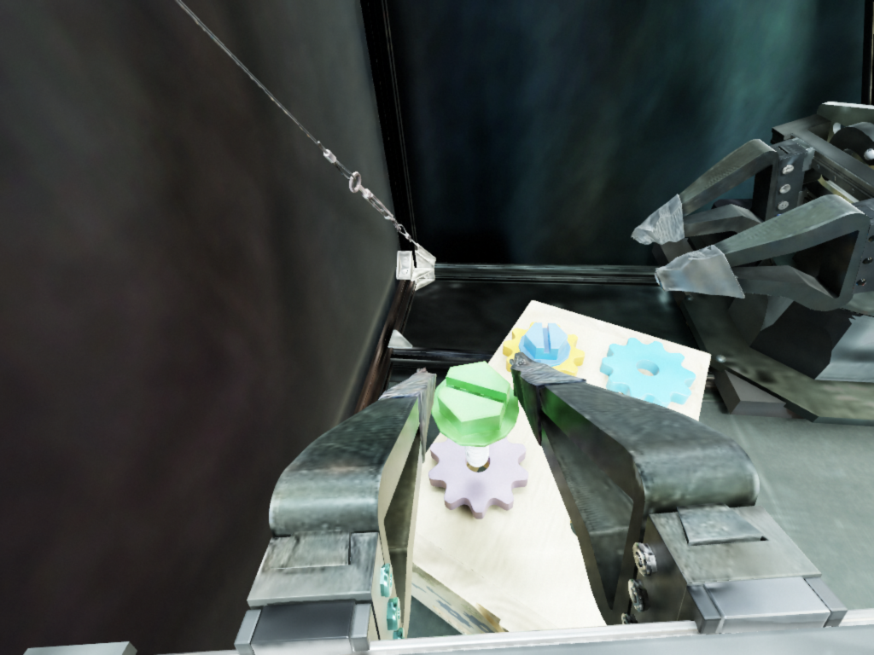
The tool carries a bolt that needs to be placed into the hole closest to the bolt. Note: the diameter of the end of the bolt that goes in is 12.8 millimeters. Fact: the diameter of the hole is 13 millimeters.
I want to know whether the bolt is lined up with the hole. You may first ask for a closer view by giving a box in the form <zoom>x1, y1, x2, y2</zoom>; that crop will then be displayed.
<zoom>390, 380, 560, 550</zoom>
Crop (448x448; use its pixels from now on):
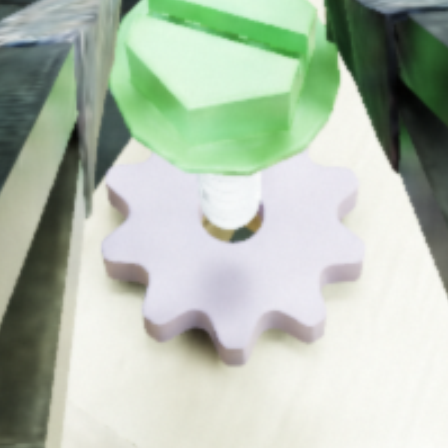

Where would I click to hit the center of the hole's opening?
(231, 211)

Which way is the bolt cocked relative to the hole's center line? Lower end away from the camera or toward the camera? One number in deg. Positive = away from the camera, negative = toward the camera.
6

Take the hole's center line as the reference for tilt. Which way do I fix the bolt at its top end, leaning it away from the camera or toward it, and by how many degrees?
Away from the camera, 6°

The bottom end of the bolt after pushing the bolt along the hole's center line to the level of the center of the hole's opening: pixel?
(230, 253)

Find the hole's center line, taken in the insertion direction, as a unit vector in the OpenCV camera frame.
[0.08, 0.73, 0.68]

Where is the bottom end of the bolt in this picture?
(229, 200)

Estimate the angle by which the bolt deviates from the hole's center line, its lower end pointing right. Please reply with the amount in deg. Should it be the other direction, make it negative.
1

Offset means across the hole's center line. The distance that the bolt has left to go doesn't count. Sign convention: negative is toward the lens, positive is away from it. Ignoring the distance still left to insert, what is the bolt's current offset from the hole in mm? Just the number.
-8.9

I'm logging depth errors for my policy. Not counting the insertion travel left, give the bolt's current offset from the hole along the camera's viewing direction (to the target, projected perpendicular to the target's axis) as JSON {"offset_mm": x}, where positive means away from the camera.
{"offset_mm": -8.9}
